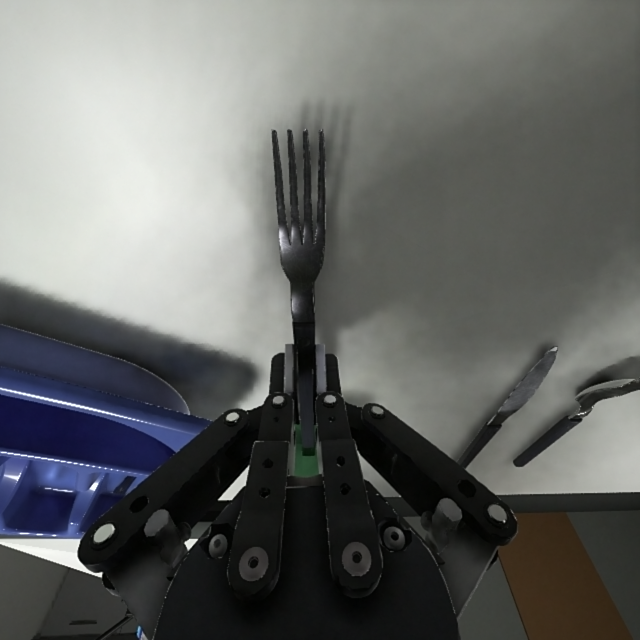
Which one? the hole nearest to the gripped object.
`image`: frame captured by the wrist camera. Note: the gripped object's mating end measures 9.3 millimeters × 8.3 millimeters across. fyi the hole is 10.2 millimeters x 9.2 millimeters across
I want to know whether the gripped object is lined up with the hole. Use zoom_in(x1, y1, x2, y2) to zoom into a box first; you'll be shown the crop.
zoom_in(260, 390, 360, 490)
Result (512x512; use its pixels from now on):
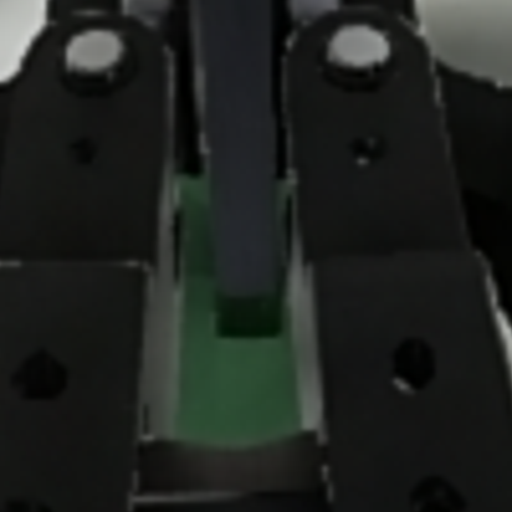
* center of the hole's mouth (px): [248, 306]
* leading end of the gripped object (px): [248, 276]
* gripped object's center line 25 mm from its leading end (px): [244, 171]
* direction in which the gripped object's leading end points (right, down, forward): [0.00, 0.81, 0.59]
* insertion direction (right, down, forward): [-0.01, 0.72, 0.70]
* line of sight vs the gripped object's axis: 32°
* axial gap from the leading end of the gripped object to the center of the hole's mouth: 2 mm
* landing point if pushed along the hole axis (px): [248, 282]

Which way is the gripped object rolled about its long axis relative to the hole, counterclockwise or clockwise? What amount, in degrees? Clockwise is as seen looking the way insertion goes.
1° counterclockwise

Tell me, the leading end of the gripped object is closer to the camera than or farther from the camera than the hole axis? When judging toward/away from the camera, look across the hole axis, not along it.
farther

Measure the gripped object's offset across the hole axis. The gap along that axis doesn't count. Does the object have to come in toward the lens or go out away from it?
in

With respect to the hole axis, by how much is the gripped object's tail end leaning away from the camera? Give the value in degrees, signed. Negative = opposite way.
8

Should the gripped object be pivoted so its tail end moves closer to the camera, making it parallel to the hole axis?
yes
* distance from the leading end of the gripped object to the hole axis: 3 mm
